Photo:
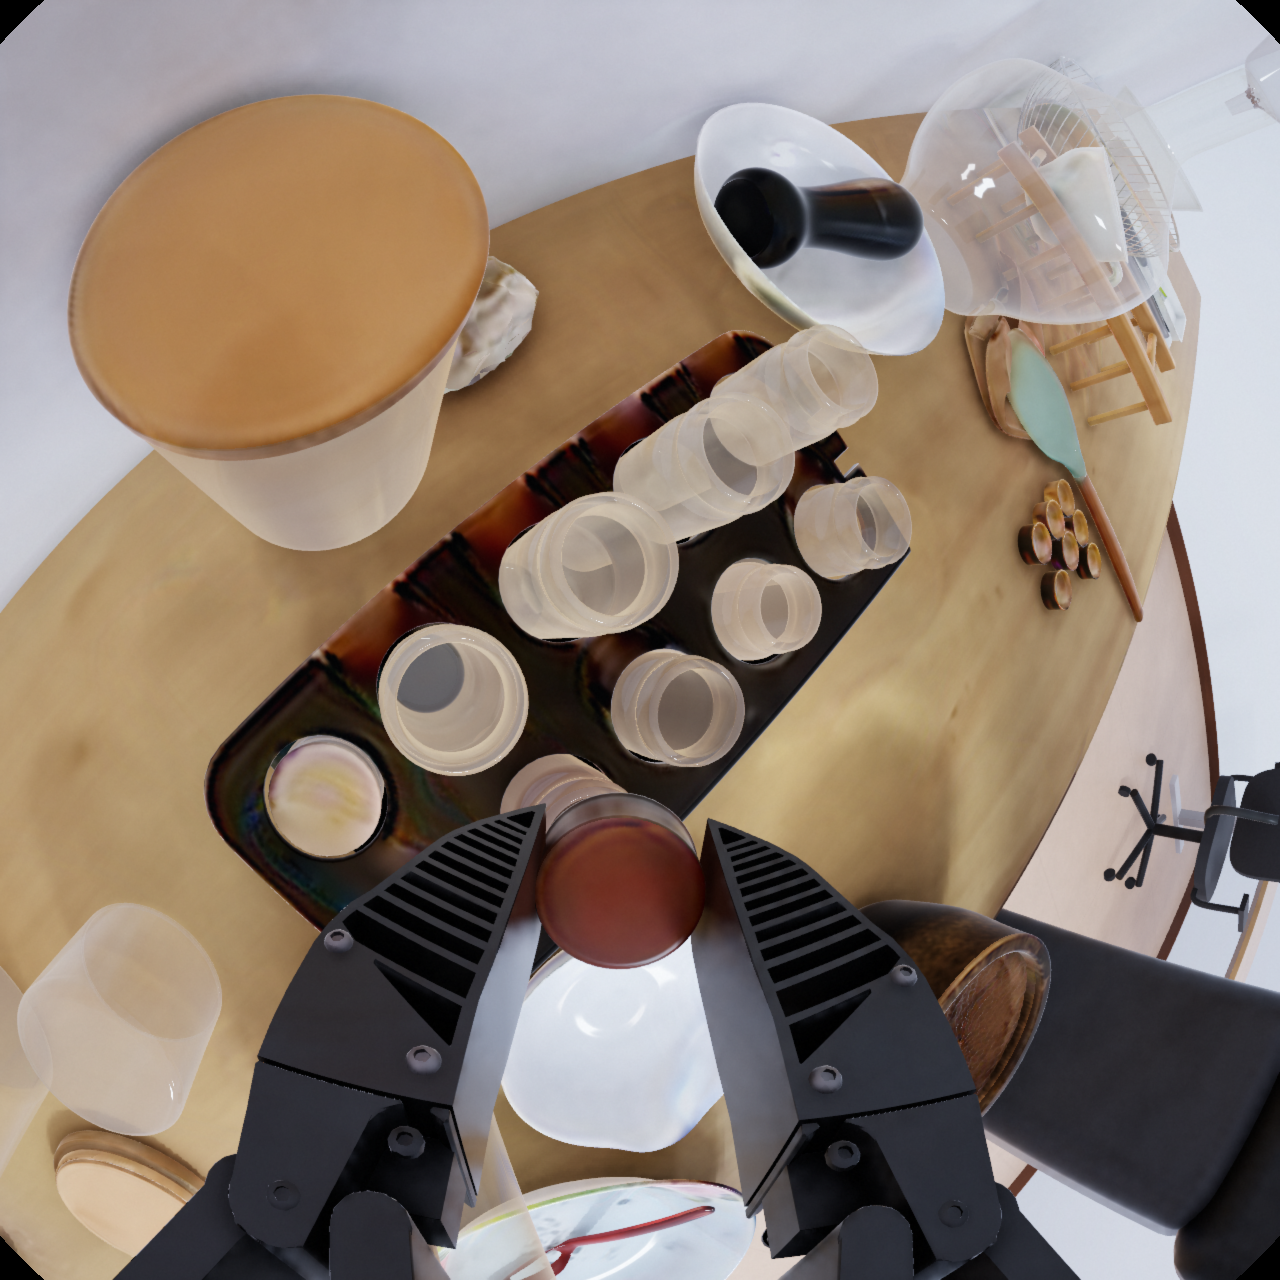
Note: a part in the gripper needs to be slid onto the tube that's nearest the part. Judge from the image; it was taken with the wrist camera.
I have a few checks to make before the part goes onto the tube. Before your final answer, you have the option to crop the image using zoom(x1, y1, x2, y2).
zoom(490, 710, 750, 970)
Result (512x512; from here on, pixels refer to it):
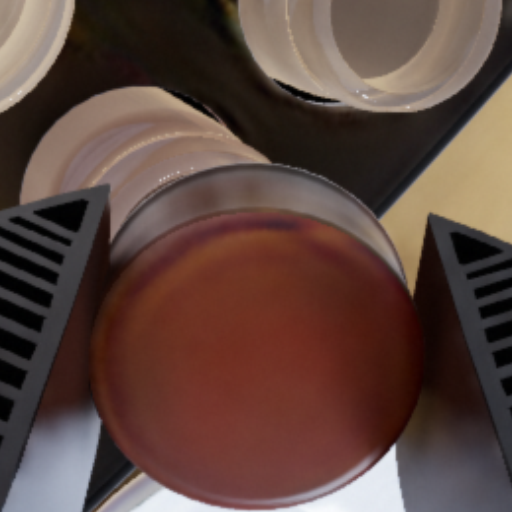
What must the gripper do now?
Swing the part's back end 19.3 degrees to the right, pivoting on its leading end. Then slide it straight on.
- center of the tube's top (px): (206,268)
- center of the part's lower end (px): (251,310)
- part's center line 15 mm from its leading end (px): (257,371)
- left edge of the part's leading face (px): (94,310)
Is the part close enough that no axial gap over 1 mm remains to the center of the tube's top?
no
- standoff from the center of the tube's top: 12.8 mm
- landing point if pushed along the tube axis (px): (208,271)
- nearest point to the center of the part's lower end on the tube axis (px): (249,307)
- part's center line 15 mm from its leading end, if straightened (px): (313,366)
